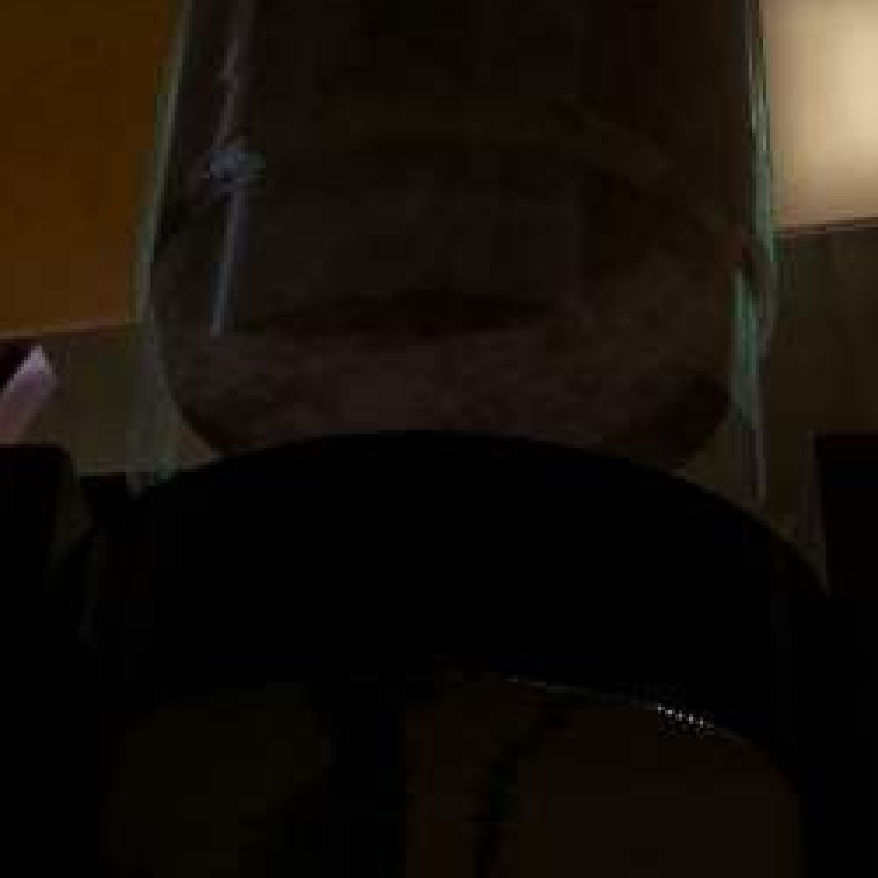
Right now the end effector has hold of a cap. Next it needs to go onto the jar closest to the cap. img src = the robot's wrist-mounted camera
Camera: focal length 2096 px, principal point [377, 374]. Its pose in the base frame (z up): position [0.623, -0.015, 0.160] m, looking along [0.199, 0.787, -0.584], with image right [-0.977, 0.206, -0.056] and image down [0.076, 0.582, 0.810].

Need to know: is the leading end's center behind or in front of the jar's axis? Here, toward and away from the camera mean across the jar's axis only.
In front

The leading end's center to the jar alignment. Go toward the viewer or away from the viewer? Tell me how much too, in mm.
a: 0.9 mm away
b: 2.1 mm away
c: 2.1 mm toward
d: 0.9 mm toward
b

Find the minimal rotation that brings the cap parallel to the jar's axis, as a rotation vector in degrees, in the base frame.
[0, 1, 0]

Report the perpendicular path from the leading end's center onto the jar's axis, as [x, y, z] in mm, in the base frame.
[0.6, 2.0, 0.0]

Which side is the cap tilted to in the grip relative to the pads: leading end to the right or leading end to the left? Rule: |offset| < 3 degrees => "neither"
neither

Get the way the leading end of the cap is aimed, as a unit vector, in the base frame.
[0.01, 0.00, -1.00]
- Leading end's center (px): [438, 647]
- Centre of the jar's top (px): [447, 378]
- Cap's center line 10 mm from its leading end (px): [433, 809]
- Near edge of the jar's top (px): [455, 188]
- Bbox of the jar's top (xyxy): [161, 190, 737, 529]
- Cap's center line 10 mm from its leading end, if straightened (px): [431, 809]
